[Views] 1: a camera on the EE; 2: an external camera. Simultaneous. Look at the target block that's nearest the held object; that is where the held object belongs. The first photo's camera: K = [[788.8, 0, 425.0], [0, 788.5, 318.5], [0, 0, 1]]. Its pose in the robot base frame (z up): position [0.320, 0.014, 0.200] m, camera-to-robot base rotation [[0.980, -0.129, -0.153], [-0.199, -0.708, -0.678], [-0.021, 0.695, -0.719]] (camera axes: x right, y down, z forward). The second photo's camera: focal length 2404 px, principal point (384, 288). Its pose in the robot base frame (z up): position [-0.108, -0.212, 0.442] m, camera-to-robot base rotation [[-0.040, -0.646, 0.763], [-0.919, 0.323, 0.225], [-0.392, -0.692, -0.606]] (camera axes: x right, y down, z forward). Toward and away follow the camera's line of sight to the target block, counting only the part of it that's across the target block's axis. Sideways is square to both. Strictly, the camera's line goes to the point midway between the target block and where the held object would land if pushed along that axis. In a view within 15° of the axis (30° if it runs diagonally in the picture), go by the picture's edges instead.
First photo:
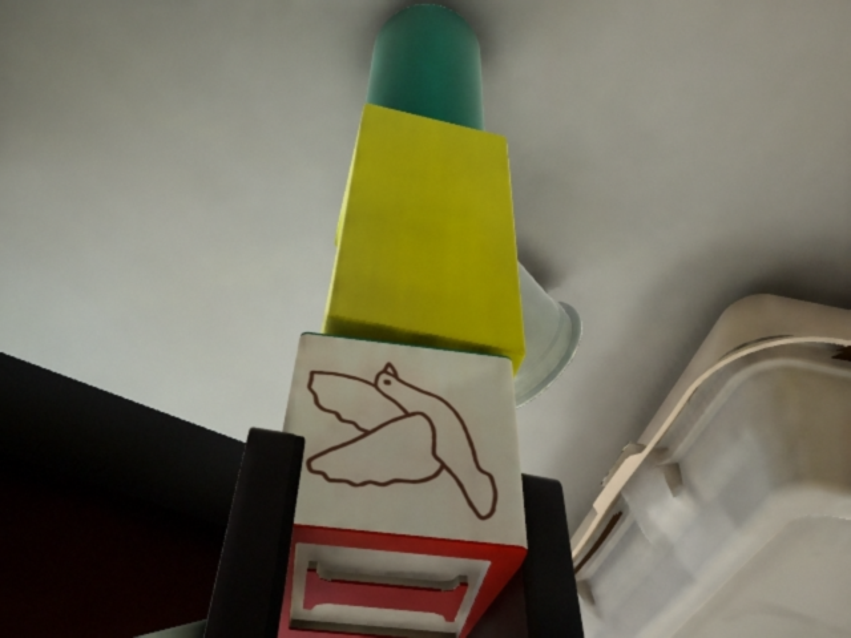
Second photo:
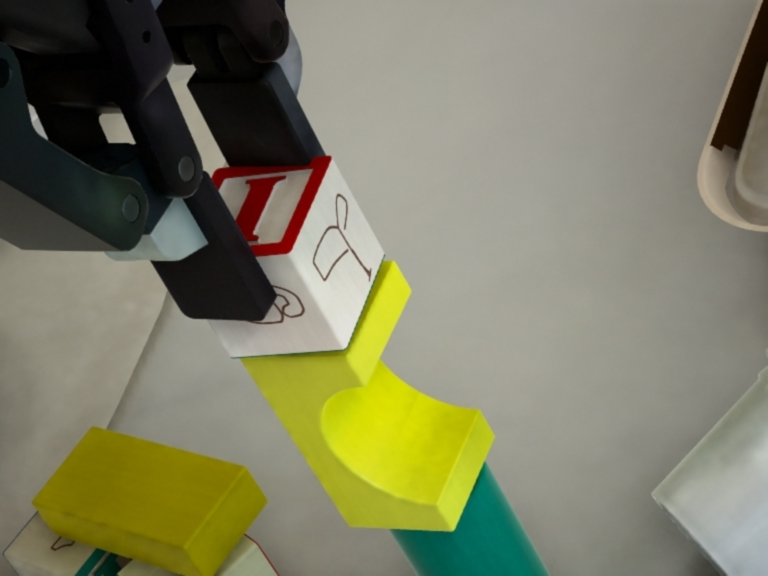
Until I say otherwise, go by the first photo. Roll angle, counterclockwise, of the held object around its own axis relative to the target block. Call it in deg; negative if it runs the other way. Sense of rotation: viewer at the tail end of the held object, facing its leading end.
5

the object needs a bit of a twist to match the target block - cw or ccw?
cw

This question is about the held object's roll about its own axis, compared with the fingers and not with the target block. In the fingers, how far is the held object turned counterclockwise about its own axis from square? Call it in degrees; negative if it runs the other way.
7

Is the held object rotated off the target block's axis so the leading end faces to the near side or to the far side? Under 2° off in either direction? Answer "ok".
ok
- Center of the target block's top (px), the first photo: (406, 400)
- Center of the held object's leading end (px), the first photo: (394, 410)
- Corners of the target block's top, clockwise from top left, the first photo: (327, 315), (528, 354), (470, 469), (298, 440)
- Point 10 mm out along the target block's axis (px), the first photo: (403, 453)
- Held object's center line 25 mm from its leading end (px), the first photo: (385, 562)
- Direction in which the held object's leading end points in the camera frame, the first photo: [0.02, -0.70, 0.72]
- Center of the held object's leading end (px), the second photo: (308, 305)
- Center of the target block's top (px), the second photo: (316, 307)
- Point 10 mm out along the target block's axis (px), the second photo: (297, 276)
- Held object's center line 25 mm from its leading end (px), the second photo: (260, 225)
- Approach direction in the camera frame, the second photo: [0.39, 0.69, 0.61]
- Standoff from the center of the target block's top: 2.5 mm
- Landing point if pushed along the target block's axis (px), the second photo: (312, 313)
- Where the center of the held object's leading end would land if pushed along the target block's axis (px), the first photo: (395, 398)
